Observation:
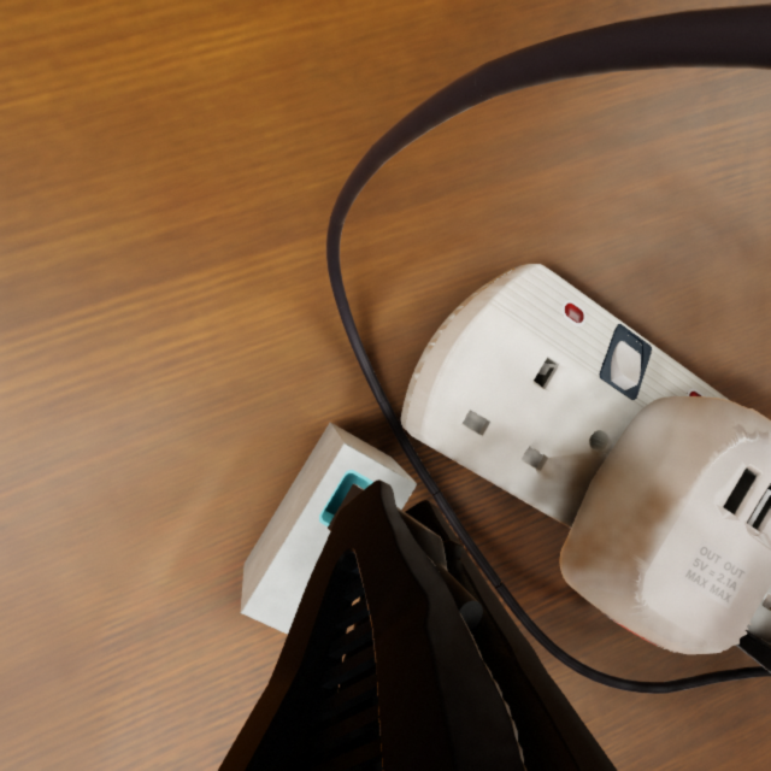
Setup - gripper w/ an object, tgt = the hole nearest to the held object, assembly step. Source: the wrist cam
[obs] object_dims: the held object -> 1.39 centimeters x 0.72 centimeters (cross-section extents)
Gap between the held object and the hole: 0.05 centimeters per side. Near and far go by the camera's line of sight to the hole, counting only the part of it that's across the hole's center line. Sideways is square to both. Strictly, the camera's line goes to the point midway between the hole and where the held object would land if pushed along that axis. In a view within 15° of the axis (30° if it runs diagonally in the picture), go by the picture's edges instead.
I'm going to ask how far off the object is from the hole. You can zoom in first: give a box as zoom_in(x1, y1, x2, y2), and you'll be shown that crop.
zoom_in(250, 380, 420, 550)
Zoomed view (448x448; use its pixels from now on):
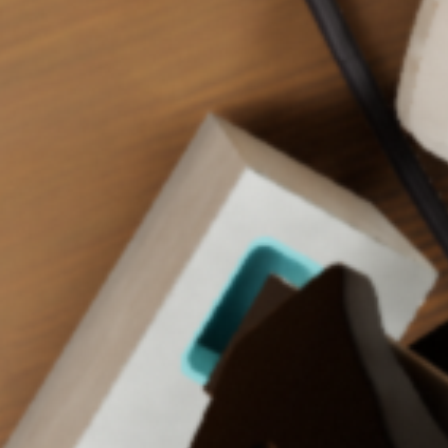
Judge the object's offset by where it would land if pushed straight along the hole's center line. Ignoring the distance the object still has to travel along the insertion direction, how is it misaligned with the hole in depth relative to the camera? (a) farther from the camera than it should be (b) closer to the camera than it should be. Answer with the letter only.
b
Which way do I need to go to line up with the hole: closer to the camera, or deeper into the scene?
Deeper into the scene.
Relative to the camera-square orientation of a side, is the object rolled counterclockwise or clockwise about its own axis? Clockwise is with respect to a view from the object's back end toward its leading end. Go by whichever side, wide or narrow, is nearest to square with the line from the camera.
counterclockwise
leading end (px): (255, 340)
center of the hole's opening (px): (253, 320)
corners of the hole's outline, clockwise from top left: (257, 239), (324, 276), (248, 399), (181, 364)
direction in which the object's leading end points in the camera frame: [-0.43, -0.11, 0.90]
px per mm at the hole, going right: 9.9
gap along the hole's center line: 18 mm
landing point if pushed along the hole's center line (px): (228, 282)
